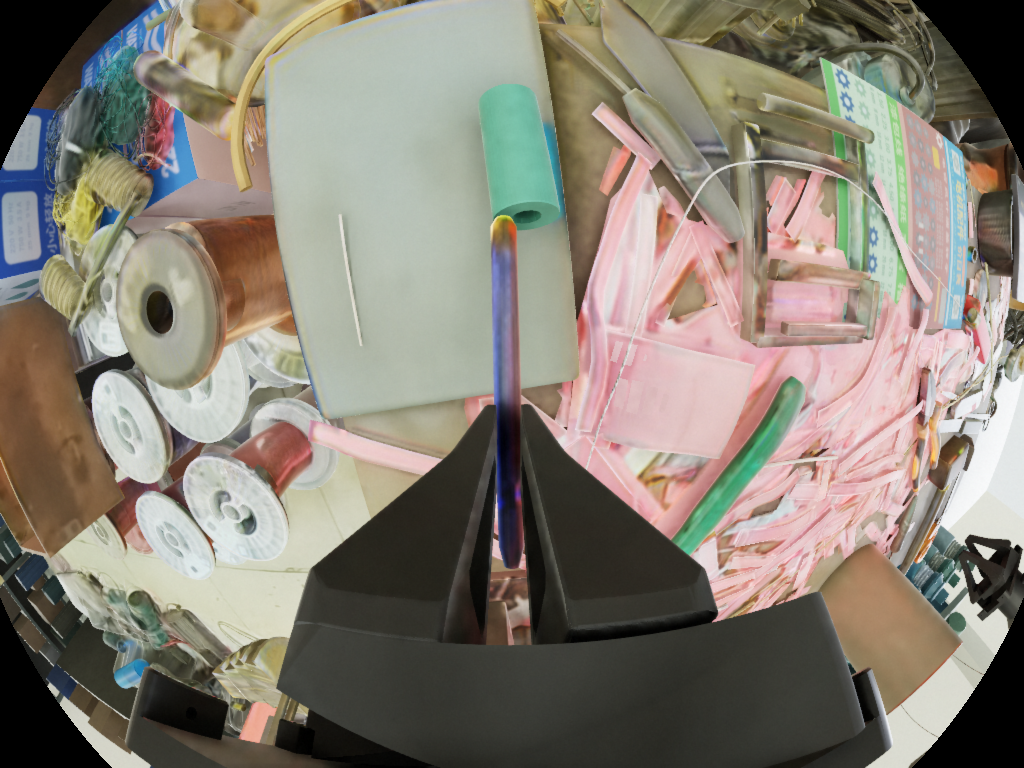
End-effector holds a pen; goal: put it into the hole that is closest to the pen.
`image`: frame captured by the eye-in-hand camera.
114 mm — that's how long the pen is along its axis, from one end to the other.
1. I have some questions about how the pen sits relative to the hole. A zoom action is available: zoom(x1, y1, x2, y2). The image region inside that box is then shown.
zoom(460, 180, 590, 310)
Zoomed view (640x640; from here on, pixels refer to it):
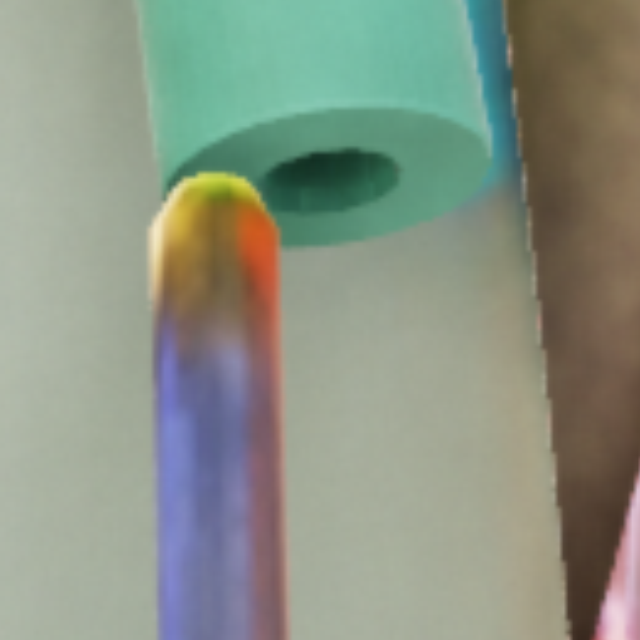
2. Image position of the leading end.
x=213, y=190
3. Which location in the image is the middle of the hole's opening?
x=328, y=182
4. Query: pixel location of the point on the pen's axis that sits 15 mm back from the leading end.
x=217, y=399
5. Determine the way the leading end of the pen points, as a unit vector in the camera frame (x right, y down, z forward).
[-0.02, -1.00, 0.00]
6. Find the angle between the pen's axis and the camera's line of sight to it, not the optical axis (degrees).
65
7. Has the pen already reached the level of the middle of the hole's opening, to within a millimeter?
Yes
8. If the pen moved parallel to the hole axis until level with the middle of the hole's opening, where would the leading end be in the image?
x=211, y=178
